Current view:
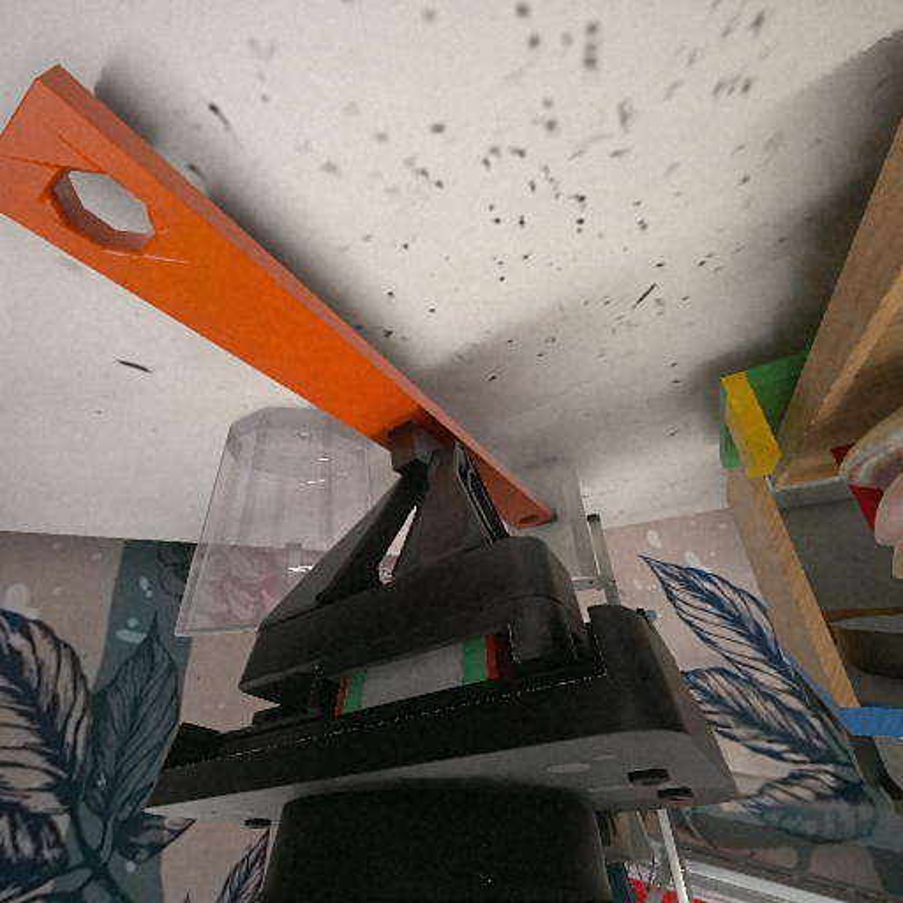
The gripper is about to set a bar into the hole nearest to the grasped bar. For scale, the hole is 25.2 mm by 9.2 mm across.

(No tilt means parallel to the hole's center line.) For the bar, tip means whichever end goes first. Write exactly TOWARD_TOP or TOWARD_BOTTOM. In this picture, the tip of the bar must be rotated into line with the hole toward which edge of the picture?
TOWARD_TOP
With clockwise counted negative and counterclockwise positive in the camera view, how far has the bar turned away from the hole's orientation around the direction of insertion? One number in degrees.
+12°
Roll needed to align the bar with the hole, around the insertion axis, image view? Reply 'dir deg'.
cw 12
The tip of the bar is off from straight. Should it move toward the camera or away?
toward
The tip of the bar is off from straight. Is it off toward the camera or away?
away
